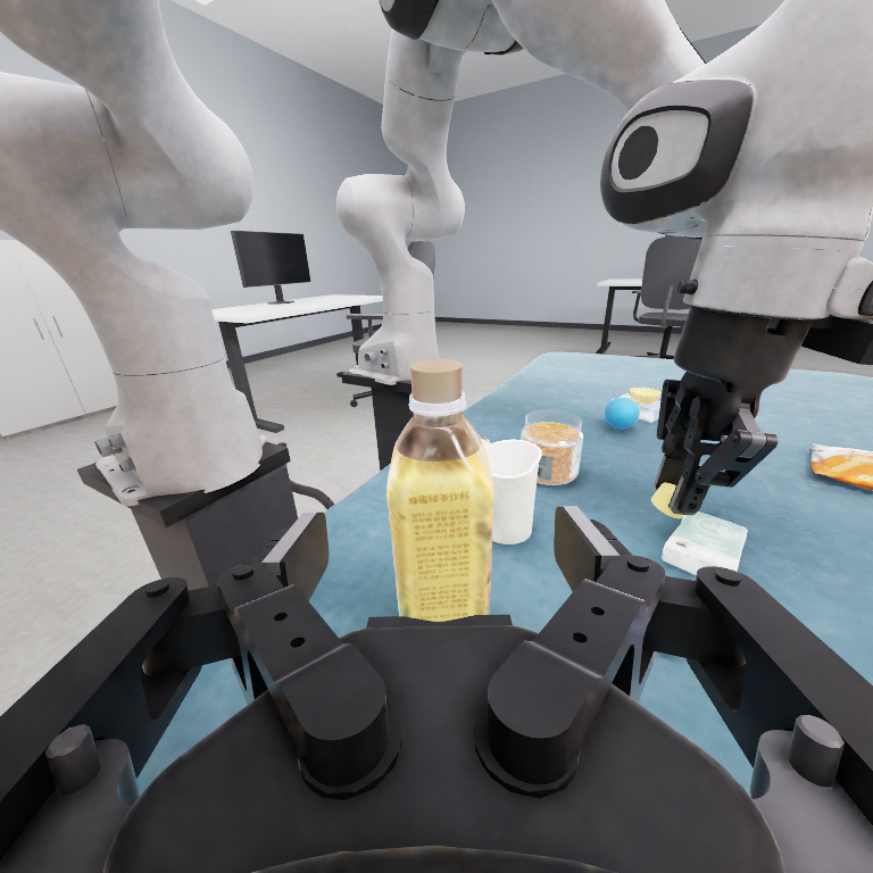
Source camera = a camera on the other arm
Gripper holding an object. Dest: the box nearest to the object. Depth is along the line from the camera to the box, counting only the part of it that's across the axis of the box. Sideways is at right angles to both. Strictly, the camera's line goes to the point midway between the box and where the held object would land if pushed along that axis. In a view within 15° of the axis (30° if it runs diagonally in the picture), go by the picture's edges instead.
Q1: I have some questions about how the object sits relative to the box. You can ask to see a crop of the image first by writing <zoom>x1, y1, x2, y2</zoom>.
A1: <zoom>530, 360, 820, 650</zoom>
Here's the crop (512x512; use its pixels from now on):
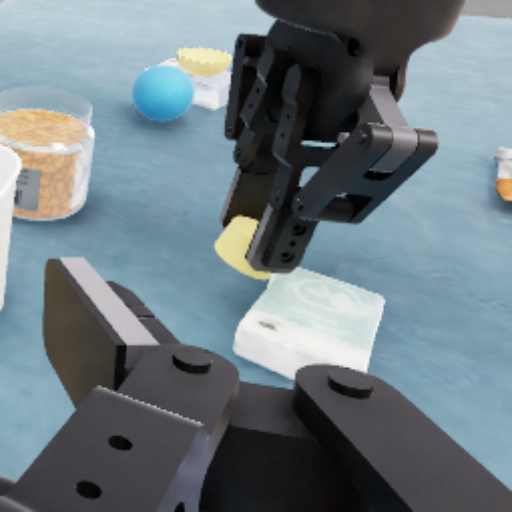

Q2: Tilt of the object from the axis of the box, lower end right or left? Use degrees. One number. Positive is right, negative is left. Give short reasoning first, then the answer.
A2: Lower end at (241, 260)
10 mm back along its center line: (252, 246)
If it were straight, that would be at (245, 245)
The difference has a component of 6.6 px right
At about 2.2 px/mm, that's 6.6 / 2.2 = 3.0 mm
Its upper end leans asin(3.0 / 10) = 17° that way, so its lower end points left
Answer: -17

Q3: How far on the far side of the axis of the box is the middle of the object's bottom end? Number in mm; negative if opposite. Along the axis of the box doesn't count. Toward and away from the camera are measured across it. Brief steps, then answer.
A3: Lower end at (241, 260), box at (315, 309)
Gap along the axis ≈ 7.7 mm
Pushed straight on, it lands at (238, 272)
Its miss has a component of 12.1 px away from the camera
Scale that way ≈ 1.01 px/mm
Offset = 12.1 / 1.01 = 12.0 mm
Answer: 12.0

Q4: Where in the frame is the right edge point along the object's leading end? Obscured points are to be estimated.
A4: (269, 277)

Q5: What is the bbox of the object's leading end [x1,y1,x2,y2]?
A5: [213, 242, 270, 279]

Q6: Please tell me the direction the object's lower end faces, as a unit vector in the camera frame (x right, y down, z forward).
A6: [-0.31, 0.84, 0.44]

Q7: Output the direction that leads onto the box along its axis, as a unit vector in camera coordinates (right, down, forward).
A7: [0.03, 0.91, 0.42]

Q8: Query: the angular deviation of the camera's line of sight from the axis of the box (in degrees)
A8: 58 degrees
